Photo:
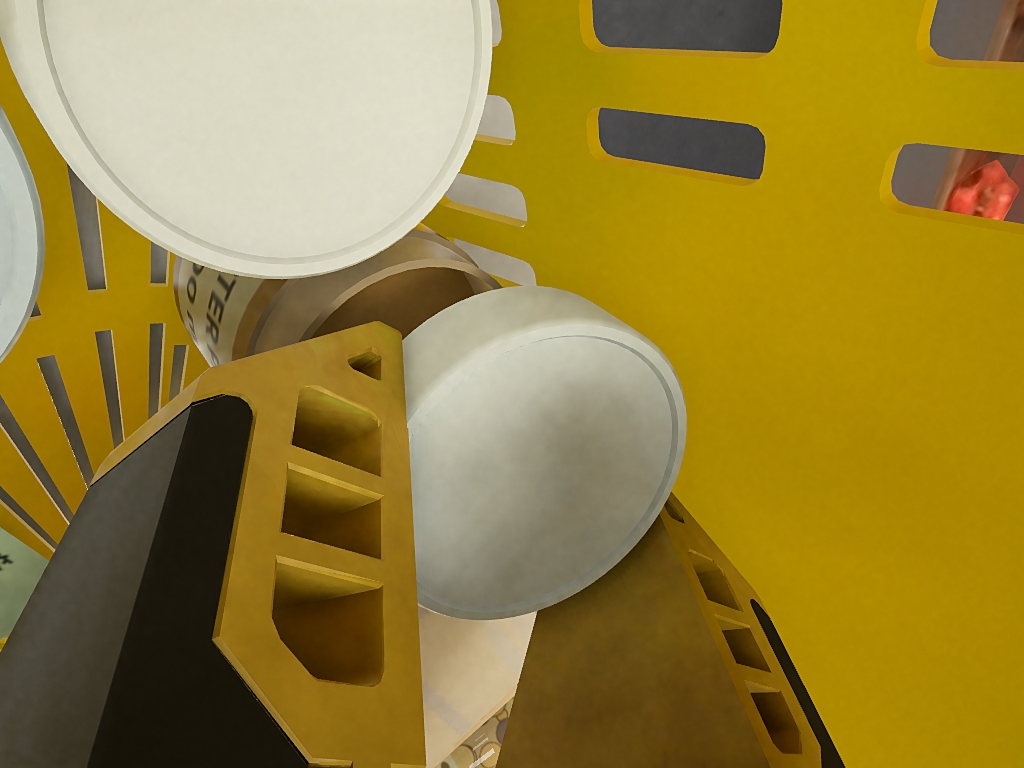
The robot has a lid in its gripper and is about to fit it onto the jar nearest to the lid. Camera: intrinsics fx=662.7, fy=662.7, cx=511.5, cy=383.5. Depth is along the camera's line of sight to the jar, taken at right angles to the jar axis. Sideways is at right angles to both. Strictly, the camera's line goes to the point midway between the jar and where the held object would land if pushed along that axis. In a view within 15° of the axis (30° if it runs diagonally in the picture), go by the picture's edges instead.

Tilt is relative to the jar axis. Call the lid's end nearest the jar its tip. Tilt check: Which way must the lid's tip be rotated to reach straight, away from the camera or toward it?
The tip must be rotated 12° toward the camera.
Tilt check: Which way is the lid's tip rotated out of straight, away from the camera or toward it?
The tip is rotated 12° away from the camera.
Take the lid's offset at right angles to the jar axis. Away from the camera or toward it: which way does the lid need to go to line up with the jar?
toward
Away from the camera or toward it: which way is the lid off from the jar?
away
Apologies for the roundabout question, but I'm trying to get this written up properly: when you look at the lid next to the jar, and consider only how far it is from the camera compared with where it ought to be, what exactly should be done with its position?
Move it closer to the camera
